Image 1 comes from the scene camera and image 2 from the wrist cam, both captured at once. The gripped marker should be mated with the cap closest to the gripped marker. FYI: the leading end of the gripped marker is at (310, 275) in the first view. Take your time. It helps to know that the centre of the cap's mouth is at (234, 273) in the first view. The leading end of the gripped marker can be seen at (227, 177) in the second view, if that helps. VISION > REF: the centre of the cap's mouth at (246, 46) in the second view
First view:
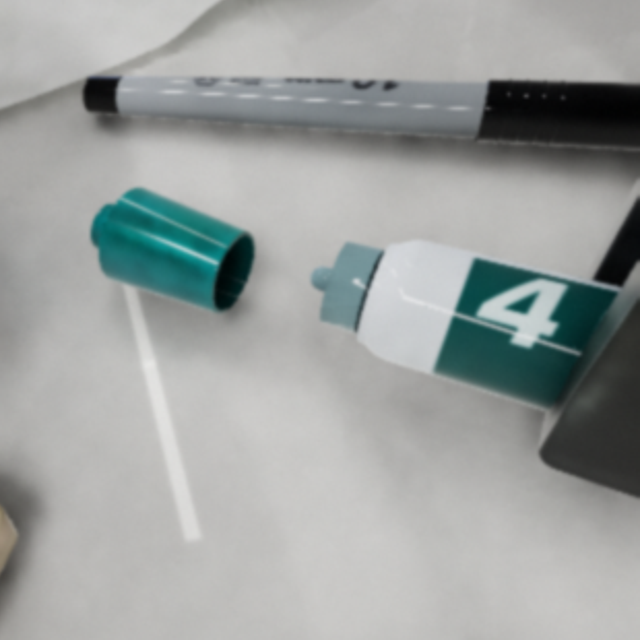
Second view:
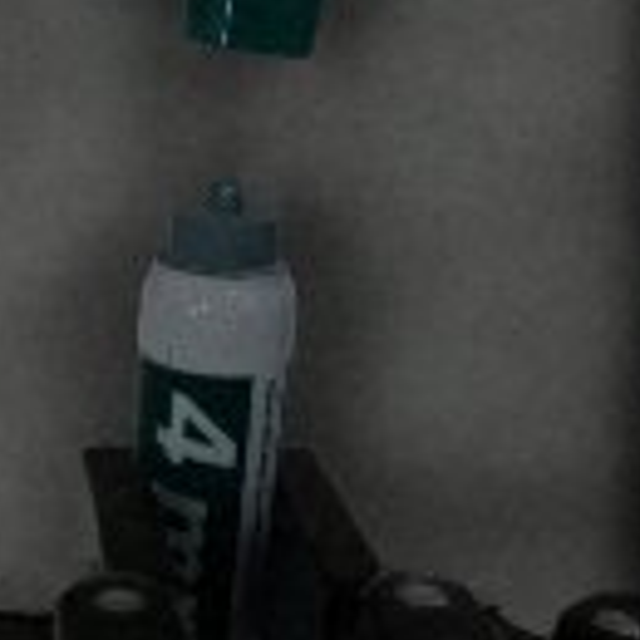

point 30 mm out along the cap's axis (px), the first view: (414, 339)
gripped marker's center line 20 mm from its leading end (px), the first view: (453, 315)
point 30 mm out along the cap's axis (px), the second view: (205, 301)
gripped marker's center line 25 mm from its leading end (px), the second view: (212, 392)
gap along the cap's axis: 14 mm
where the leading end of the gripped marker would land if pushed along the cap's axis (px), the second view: (247, 51)
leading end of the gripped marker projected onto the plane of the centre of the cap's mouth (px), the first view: (229, 247)
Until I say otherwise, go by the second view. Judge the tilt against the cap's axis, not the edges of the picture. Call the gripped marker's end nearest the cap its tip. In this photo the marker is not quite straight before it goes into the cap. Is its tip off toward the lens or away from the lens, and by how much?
Toward the lens, 2°
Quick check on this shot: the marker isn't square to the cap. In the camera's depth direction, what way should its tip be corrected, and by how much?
Away from the camera, 2°
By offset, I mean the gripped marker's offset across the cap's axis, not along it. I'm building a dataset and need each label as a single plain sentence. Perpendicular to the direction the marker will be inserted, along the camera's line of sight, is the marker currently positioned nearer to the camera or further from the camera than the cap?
It is positioned nearer to the camera.
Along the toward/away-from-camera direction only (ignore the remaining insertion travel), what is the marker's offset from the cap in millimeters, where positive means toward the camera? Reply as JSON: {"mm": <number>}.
{"mm": 7}
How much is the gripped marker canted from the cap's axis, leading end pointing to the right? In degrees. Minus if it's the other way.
-5
